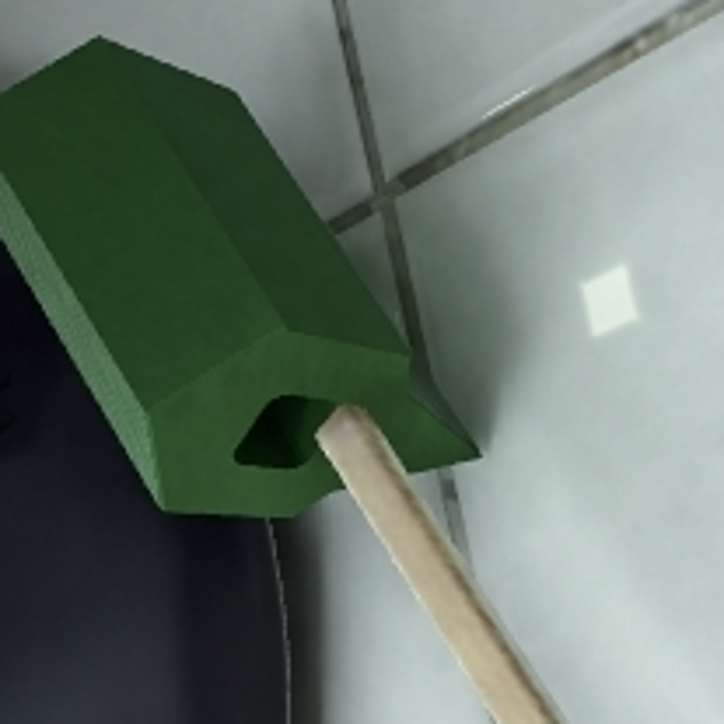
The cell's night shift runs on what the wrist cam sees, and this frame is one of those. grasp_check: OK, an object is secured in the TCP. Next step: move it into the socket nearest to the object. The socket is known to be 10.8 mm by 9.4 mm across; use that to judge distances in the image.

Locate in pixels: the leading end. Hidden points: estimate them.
x=341, y=423
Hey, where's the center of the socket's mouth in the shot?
x=289, y=433
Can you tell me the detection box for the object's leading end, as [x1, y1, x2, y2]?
[315, 404, 367, 443]
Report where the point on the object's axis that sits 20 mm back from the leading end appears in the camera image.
x=435, y=570
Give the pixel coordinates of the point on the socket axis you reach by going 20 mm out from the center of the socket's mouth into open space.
x=379, y=576
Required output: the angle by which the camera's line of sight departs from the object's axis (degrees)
55°
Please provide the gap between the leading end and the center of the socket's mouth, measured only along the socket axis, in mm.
4.4 mm
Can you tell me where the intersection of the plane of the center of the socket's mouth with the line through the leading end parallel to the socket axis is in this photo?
x=322, y=393
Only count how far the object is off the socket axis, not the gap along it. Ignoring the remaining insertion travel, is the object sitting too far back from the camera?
No.
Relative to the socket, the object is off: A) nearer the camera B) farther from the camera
A
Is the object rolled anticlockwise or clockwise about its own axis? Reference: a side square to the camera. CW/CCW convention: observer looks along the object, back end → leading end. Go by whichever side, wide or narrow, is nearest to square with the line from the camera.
Anticlockwise
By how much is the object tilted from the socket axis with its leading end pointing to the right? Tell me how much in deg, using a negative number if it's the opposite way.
0
